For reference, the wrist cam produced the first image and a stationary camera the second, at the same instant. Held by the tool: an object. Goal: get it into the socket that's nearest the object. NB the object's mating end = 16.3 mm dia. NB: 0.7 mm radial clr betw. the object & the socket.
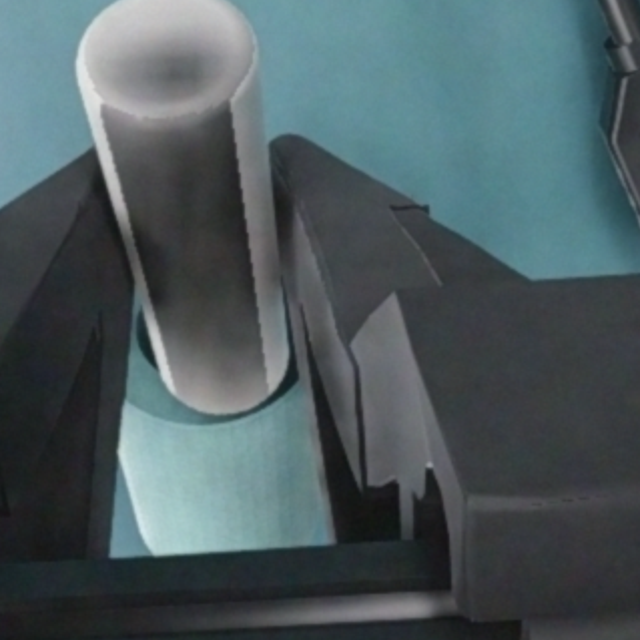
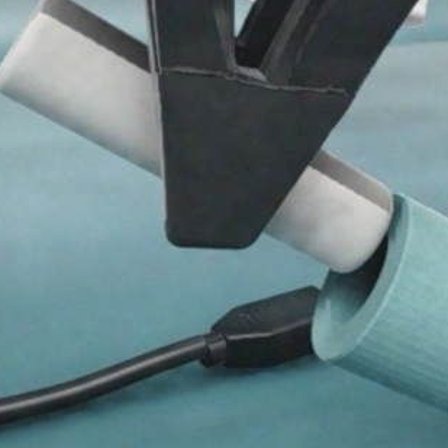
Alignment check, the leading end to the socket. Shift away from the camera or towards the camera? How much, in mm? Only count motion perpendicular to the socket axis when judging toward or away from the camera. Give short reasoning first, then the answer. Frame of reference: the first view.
The first view: leading end at (224, 361), socket at (204, 325)
The second view: leading end at (368, 232), socket at (358, 274)
Let g be the gap along the axis, d the offset away from the first view's camera, and s the offset to the right in the first view
s ≈ 1.9 mm
In the first view it looks -4.8 mm out along the axis: 0.54 g + 0.84 d - 0.01 s = -4.8
In the second view it looks 1.5 mm out along the axis: 0.94 g + 0.05 d + 0.34 s = 1.5
Solving: g = 1.3 mm, d = -6.5 mm
Answer: away, 6.5 mm

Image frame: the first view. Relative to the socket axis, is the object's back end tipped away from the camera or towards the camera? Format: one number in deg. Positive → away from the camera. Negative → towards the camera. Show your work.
If it were straight, the object would be seen about 31° from end-on
It's seen about 28° from end-on
Its back end leans 31 - 28 = 3° towards the camera, so its leading end points away from the camera
Answer: -3
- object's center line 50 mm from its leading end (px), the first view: (180, 109)
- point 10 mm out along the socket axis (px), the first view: (198, 281)
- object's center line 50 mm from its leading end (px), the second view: (79, 70)
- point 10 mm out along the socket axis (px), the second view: (304, 248)
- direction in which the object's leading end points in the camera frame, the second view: [0.77, 0.46, 0.44]
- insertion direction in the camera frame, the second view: [0.80, 0.43, 0.41]
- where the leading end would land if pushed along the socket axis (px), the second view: (375, 236)
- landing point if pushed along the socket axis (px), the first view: (225, 366)

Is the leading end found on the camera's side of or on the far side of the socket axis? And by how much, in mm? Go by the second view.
far side, 1.1 mm

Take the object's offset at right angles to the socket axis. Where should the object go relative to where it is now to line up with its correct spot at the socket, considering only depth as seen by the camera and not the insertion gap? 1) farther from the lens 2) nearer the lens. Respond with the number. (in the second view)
2

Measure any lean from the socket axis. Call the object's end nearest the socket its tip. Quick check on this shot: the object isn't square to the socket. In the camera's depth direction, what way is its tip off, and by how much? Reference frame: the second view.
Away from the camera, 2°

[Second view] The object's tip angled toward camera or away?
away

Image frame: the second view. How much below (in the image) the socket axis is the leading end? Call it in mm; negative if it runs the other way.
-6.7

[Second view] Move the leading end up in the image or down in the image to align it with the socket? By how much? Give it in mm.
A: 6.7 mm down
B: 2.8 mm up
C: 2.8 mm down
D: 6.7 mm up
A
